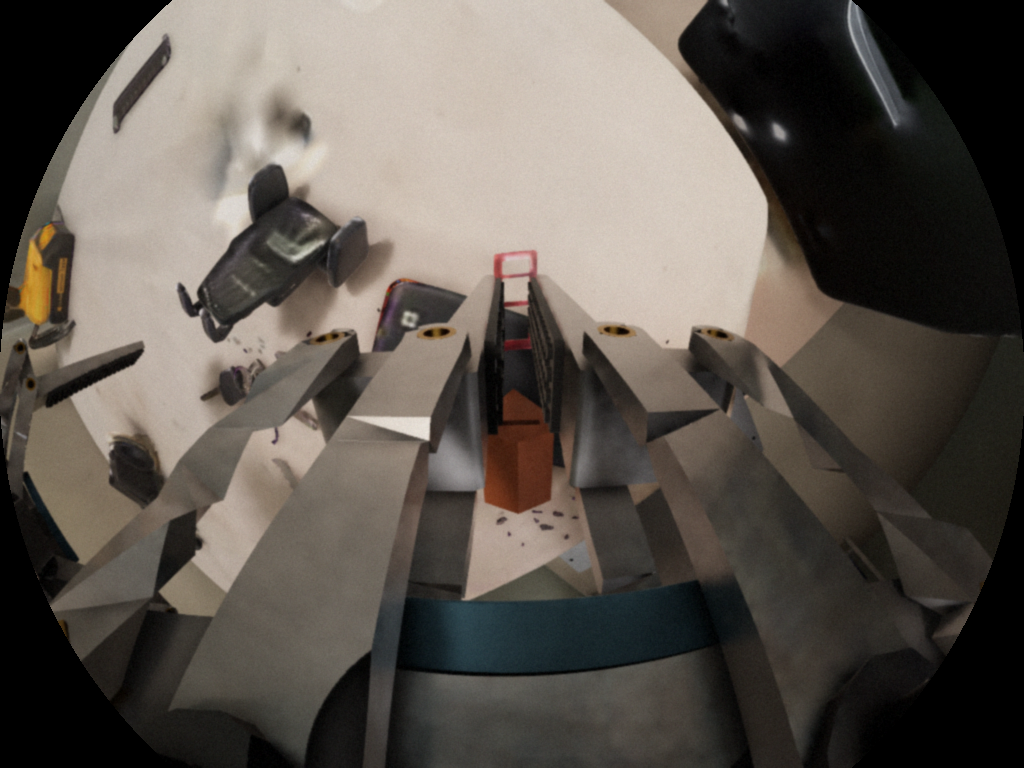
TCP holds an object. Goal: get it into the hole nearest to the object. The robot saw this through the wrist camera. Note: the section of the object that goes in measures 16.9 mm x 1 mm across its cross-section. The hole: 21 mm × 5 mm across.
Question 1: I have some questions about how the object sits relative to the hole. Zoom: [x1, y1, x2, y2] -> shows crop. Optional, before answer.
[370, 240, 640, 510]
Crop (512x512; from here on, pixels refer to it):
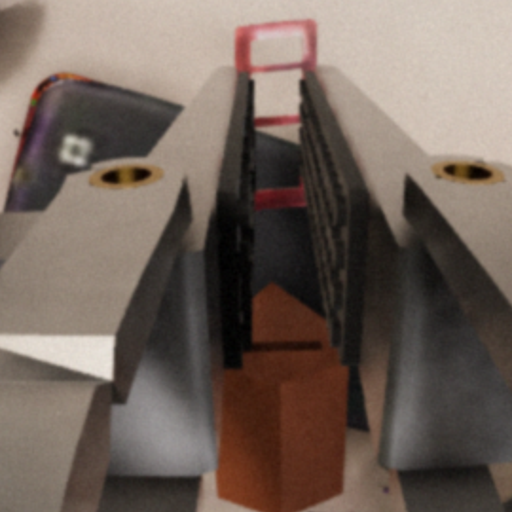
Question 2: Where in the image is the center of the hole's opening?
x=277, y=346
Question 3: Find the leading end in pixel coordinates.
x=275, y=208
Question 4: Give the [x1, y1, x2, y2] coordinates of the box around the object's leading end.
[237, 204, 313, 212]
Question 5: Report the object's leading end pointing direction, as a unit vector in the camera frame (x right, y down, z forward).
[0.03, 0.88, 0.46]
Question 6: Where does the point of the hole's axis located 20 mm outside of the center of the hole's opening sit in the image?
x=275, y=265
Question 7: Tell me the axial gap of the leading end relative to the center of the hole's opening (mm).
34 mm
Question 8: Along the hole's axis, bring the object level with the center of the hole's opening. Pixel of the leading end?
x=277, y=352
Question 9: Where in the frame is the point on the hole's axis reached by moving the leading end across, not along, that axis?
x=274, y=204
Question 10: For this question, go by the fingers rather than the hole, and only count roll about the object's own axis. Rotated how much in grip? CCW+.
+7°
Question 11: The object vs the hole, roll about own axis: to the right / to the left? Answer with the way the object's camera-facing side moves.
right
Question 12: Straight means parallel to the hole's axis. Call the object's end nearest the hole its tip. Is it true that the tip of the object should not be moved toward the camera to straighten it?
No
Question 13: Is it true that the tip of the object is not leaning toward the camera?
Yes
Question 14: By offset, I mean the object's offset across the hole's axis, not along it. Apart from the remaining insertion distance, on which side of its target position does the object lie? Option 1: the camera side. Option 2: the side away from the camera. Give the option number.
1
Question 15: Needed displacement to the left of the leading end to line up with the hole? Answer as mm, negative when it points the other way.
0
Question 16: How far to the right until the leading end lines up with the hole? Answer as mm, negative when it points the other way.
0
